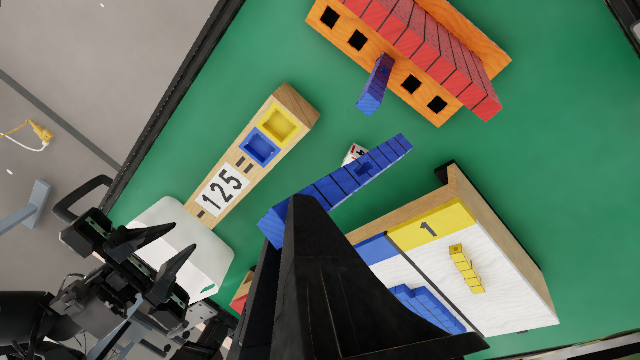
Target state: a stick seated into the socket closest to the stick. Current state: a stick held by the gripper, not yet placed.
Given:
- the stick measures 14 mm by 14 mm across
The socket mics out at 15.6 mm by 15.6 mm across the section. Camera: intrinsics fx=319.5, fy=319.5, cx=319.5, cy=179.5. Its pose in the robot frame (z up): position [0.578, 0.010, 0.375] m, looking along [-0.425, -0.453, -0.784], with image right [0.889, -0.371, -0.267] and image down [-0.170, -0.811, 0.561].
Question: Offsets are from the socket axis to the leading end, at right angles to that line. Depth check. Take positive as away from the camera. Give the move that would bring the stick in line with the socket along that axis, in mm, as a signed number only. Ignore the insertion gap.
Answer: -2.1

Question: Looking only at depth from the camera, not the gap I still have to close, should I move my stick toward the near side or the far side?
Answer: Toward the near side.

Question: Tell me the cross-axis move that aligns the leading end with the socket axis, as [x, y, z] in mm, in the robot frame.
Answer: [2.4, 1.3, 0.0]

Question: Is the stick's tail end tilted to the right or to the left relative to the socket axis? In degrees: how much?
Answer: 18° left

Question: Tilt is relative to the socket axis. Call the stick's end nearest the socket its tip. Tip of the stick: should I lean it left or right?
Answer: Left.
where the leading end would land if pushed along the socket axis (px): [409, 86]
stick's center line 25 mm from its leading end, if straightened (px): [397, 163]

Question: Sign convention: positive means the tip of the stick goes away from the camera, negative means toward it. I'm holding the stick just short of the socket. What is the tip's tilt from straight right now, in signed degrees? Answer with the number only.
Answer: 12

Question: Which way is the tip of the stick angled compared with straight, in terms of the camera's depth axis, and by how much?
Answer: Away from the camera, 12°
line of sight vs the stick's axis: 25°

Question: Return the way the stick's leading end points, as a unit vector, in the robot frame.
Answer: [0.22, -0.29, -0.93]
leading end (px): [400, 145]
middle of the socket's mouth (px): [411, 84]

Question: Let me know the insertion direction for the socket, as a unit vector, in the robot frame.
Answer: [0.00, 0.00, -1.00]

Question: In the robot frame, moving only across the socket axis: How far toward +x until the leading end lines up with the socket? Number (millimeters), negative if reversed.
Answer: 2.4

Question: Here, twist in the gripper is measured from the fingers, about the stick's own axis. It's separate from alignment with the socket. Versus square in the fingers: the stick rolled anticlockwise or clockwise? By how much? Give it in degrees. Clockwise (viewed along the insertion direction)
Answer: 1° clockwise
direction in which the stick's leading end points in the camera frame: [0.55, -0.32, 0.77]
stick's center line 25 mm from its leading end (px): [387, 154]
